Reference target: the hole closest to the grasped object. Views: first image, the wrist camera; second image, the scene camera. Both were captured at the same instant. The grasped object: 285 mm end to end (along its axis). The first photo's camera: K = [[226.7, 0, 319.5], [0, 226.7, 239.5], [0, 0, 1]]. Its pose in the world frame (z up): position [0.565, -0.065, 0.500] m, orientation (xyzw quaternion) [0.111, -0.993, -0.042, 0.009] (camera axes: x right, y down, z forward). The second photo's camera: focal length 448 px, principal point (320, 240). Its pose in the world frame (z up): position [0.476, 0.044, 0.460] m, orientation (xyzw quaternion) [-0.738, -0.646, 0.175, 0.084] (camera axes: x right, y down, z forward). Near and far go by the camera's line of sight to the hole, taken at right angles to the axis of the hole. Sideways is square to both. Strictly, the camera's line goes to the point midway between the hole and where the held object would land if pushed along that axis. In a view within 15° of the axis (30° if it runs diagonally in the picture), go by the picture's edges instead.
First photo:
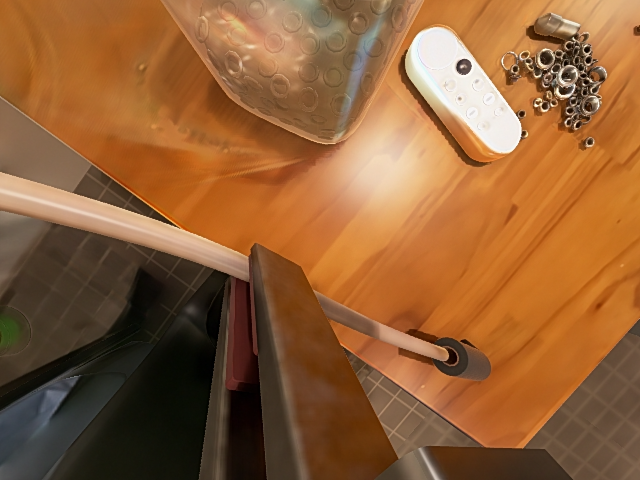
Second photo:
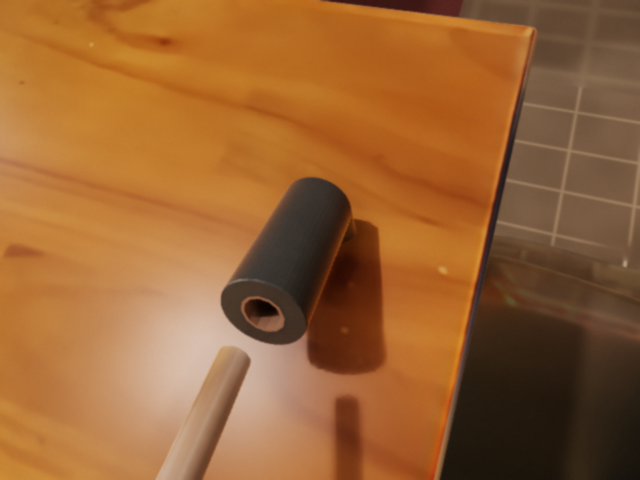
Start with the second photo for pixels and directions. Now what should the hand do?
Tilt the grasped object's back end 3° left and 3° to the near side, pivoting on its leading end. Shift the grasped object 1.4 mm right and 1.5 mm to the far side. Then push it straight in.
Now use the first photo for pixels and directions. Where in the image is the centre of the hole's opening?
(448, 355)
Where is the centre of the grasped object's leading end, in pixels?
(442, 354)
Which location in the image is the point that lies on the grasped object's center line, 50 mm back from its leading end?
(401, 340)
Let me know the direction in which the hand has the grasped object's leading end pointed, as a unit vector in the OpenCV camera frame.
[0.76, 0.41, 0.51]
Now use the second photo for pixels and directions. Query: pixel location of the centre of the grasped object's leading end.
(235, 355)
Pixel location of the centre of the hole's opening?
(262, 314)
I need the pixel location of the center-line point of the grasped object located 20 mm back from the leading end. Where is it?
(200, 431)
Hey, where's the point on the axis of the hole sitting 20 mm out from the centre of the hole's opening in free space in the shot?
(232, 373)
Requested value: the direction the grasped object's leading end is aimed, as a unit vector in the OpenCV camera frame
[0.26, -0.66, 0.71]
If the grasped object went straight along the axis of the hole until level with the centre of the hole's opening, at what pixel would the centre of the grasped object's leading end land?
(259, 309)
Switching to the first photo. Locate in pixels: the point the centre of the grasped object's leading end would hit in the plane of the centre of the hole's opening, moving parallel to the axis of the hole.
(451, 357)
